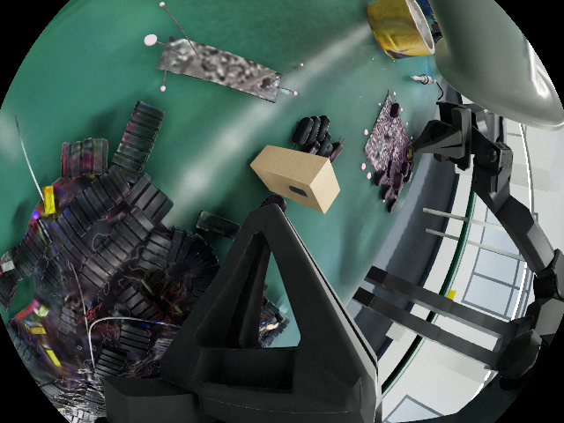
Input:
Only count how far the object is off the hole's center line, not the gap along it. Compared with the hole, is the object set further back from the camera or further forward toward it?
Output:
Further forward

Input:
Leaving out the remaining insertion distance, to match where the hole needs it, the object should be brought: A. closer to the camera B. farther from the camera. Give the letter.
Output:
B

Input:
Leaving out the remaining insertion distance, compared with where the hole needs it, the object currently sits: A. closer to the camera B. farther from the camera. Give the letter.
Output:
A

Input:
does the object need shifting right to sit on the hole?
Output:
yes

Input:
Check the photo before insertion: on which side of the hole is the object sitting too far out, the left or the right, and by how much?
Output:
The left, 4.6 mm
